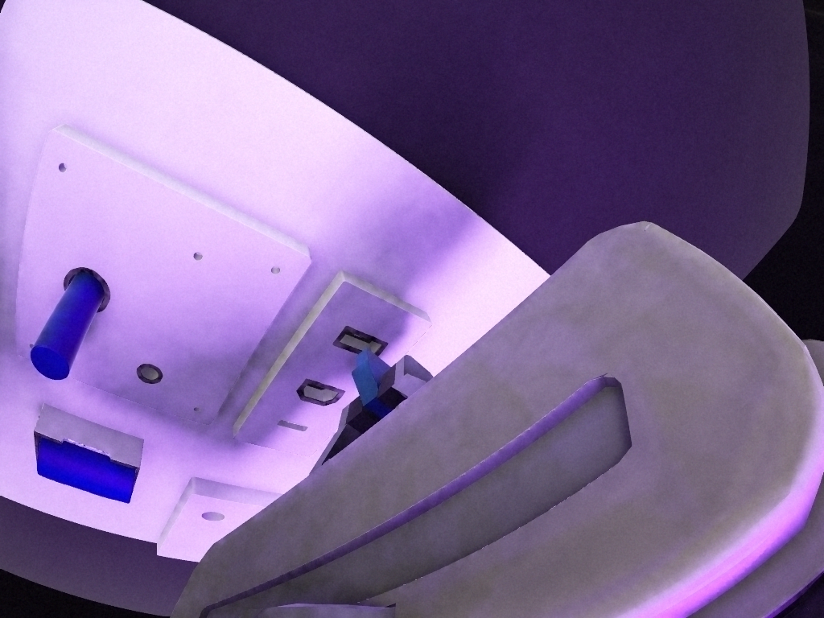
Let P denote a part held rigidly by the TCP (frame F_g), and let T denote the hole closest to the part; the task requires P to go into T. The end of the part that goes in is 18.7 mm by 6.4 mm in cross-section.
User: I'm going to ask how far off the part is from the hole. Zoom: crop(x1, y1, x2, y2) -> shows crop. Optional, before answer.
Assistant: crop(290, 290, 440, 440)
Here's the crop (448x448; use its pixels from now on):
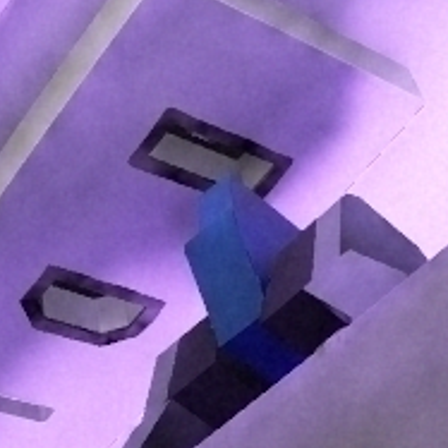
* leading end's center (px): (259, 221)
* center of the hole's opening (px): (213, 161)
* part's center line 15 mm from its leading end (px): (265, 288)
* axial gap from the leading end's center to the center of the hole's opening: 12.4 mm
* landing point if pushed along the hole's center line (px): (240, 164)
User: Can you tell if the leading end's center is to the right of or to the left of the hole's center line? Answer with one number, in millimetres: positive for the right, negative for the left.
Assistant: 3.9
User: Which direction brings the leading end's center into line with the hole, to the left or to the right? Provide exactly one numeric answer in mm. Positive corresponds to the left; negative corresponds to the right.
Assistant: 3.9
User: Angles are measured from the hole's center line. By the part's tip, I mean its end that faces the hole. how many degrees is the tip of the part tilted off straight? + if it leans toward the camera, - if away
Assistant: -11°
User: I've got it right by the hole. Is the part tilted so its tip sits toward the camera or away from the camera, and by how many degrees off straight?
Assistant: Tip away from the camera, 11°
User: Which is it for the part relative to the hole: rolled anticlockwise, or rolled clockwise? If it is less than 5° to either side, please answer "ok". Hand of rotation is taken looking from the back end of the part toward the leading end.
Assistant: clockwise
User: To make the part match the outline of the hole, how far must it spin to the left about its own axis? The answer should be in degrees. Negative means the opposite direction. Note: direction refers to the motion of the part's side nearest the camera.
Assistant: 11
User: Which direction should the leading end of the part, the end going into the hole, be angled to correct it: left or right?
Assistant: left
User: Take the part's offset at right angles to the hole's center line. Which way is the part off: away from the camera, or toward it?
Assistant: away
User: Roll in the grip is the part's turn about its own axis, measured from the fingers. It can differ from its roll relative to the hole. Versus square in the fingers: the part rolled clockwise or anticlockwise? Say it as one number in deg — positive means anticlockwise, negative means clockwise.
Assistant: -3
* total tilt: 13°
